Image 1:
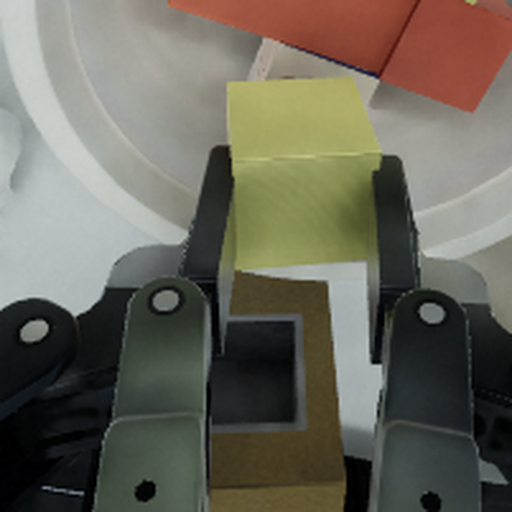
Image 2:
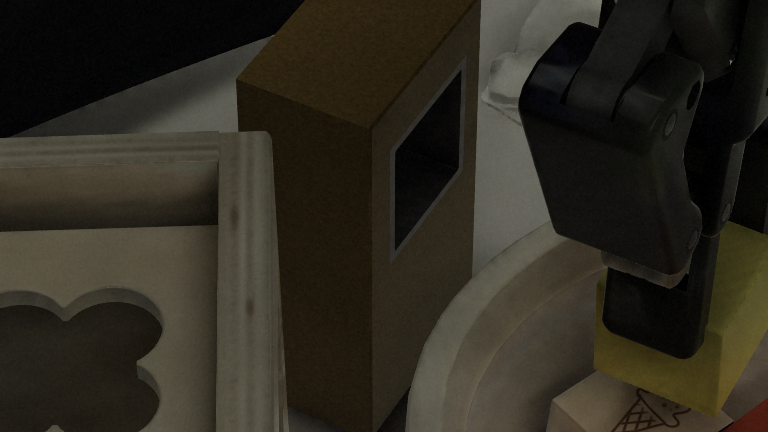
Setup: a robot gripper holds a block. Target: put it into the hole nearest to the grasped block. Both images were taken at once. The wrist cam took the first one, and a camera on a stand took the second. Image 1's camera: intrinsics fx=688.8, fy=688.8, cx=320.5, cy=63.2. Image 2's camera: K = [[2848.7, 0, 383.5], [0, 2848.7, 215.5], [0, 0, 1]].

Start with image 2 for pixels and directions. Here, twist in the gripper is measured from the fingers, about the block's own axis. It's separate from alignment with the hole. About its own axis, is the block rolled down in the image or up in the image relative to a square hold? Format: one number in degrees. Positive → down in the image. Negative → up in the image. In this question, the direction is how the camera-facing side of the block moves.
10.0

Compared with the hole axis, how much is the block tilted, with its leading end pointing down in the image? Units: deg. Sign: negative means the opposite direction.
-0.3

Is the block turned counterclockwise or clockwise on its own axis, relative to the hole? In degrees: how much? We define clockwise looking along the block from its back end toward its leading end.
counterclockwise, 5.4°

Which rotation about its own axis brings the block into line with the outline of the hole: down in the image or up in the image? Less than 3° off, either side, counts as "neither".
up

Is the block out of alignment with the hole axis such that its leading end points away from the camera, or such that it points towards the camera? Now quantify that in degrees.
towards, 0.4°

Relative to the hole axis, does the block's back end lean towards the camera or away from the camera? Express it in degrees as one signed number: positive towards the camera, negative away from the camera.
-0.4

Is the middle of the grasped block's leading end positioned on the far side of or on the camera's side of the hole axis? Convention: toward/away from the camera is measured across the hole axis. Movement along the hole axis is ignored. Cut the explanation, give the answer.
camera's side

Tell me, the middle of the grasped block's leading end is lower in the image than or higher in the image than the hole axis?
lower

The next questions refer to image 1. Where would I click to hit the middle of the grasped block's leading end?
(295, 219)

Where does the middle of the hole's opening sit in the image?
(238, 369)

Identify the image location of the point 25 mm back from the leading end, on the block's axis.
(298, 133)

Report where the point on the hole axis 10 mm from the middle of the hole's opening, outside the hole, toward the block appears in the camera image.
(238, 345)

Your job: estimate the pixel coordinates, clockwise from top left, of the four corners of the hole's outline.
(186, 322), (294, 320), (297, 422), (173, 426)

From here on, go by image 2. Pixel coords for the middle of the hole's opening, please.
(428, 160)

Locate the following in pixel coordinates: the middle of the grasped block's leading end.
(623, 280)

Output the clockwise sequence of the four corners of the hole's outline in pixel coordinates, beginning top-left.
(461, 68), (458, 168), (394, 251), (395, 151)

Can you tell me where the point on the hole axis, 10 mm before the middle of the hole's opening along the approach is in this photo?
(466, 174)

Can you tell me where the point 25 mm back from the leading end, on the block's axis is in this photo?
(727, 321)

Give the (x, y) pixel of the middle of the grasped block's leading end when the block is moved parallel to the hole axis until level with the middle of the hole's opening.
(399, 194)

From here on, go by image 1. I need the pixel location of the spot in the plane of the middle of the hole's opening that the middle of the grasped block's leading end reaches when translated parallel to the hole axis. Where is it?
(288, 370)

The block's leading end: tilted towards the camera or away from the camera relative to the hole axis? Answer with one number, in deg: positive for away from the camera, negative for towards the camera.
-0.5

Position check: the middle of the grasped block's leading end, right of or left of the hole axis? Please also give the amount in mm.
right, 14 mm

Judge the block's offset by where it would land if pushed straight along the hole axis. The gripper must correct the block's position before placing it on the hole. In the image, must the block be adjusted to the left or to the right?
To the left
